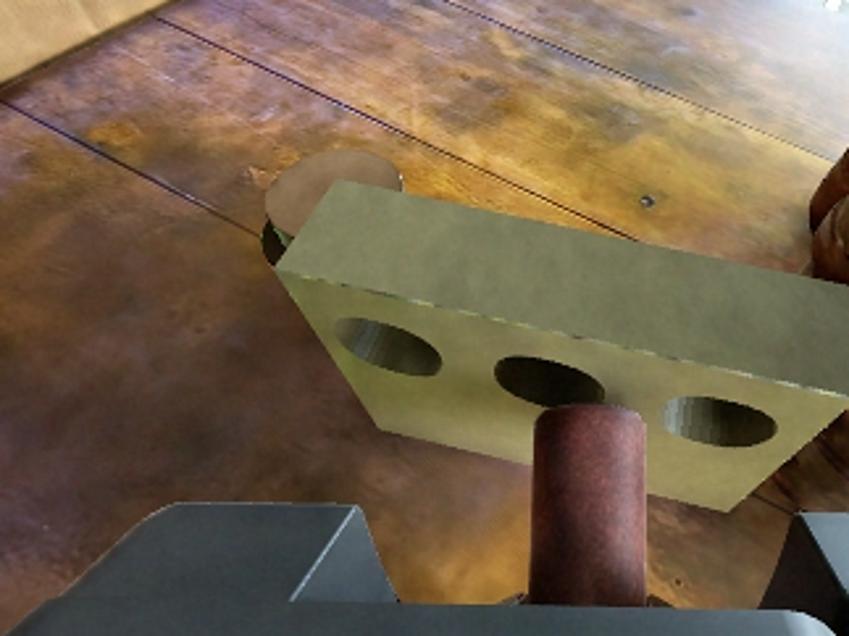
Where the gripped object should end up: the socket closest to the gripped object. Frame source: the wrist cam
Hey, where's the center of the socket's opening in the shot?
(549, 385)

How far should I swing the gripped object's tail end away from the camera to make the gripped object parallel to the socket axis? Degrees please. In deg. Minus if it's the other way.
-11

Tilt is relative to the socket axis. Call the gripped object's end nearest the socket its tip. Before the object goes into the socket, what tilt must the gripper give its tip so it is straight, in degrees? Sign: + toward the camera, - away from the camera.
-11°

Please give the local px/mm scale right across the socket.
3.3

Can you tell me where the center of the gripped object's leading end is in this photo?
(589, 411)

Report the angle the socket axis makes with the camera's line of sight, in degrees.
64

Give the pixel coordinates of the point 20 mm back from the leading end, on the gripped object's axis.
(588, 480)

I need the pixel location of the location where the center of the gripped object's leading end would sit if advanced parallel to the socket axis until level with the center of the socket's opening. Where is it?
(593, 394)

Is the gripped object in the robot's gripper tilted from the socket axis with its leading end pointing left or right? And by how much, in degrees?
13° left

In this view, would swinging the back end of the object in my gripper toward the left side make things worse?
No
